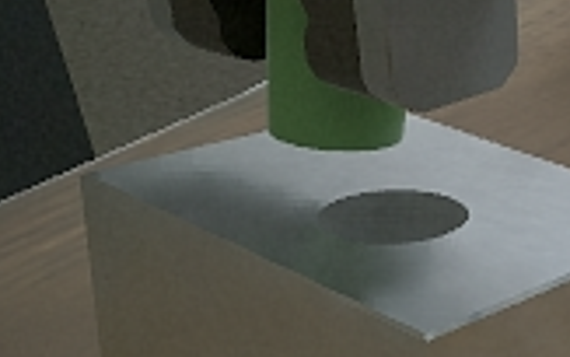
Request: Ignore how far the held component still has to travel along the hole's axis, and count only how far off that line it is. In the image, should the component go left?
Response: No
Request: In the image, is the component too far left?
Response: Yes
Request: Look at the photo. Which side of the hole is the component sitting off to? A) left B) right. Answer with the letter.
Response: A
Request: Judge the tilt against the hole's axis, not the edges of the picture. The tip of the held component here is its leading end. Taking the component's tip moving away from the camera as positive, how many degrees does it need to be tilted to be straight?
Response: 3°
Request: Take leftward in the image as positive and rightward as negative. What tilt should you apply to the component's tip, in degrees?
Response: -5°
